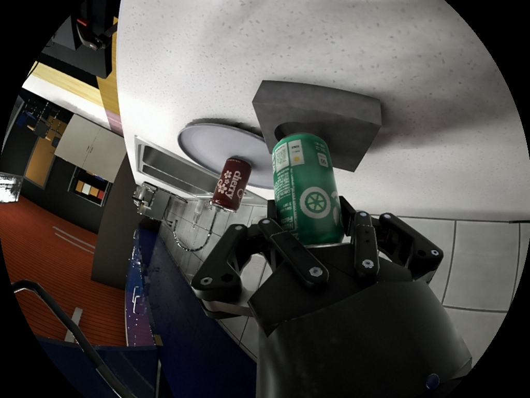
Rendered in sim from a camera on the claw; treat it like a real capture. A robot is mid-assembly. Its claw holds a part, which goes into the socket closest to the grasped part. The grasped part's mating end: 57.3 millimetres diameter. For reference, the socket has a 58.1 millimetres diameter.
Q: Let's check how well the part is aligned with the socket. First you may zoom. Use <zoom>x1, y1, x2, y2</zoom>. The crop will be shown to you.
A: <zoom>180, 60, 390, 270</zoom>
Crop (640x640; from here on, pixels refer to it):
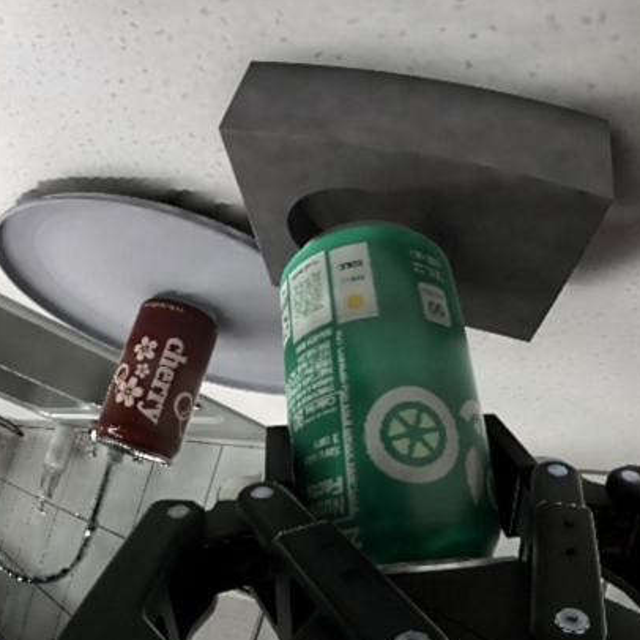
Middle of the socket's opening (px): (367, 241)
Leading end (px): (363, 264)
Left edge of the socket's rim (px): (286, 221)
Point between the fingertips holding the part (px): (380, 442)
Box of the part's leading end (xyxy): [294, 217, 430, 302]
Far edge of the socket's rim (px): (357, 280)
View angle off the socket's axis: 57°
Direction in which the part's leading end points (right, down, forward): [-0.03, -0.93, 0.37]
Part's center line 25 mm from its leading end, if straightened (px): (346, 328)
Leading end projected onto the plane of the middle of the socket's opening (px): (368, 241)

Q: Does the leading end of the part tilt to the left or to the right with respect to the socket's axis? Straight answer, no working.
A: Left

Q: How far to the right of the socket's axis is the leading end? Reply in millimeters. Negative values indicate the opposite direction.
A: 0.5

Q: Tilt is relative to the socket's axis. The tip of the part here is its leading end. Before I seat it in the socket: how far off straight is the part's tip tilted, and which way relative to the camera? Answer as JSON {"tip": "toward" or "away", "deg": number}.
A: {"tip": "away", "deg": 9}

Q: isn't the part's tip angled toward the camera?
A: no
